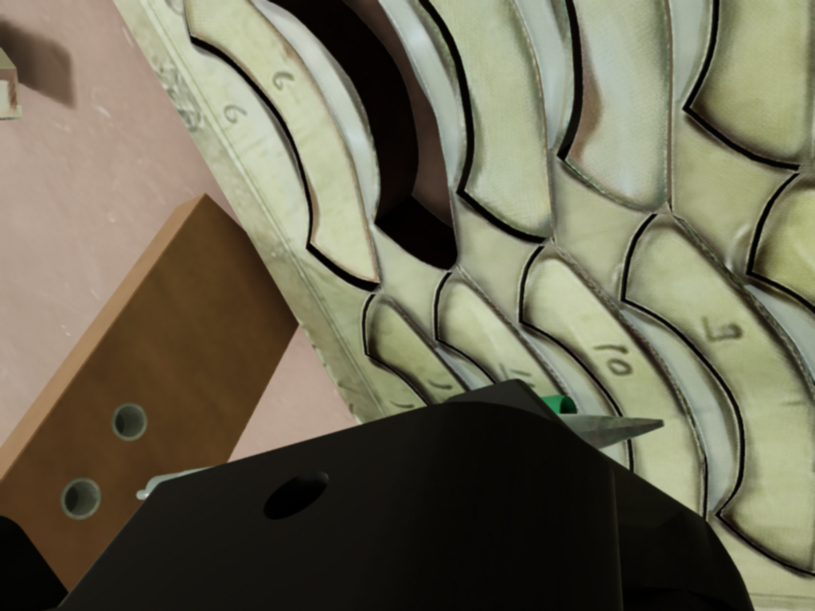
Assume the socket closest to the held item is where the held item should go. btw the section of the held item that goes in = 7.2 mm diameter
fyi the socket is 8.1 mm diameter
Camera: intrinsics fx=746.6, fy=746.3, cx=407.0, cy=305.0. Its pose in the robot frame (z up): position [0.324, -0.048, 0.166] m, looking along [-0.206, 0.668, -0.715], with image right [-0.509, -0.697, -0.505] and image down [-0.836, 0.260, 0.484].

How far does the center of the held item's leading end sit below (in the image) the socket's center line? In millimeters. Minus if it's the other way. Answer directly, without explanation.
0

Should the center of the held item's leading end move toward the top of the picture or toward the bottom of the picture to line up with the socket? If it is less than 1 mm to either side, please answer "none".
none

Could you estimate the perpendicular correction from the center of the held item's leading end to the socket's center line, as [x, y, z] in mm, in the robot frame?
[1.6, -0.1, 2.2]

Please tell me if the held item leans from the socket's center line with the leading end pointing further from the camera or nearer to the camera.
Nearer

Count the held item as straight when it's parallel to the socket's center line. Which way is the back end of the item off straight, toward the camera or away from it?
Away from the camera, by 8.9°.

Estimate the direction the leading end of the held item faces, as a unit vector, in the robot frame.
[0.13, 0.98, 0.16]

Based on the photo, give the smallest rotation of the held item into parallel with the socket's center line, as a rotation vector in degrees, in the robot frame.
[-9, 1, 3]

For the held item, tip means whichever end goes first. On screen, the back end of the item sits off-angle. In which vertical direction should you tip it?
Down

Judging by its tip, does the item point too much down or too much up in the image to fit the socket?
down

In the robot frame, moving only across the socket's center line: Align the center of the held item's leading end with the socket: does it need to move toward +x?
Yes

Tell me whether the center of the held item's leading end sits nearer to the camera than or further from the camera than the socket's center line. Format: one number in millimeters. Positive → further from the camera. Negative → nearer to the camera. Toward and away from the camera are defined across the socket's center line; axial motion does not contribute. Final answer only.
3

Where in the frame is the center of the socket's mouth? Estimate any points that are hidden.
(81, 498)

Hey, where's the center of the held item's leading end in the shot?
(138, 495)

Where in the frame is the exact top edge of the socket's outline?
(82, 481)

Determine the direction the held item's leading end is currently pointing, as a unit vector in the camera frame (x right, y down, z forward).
[-0.83, 0.22, 0.51]

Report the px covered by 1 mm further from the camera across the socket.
4.0

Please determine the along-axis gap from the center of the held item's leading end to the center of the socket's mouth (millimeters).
23 mm

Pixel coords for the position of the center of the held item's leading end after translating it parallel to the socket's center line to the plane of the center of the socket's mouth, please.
(92, 497)
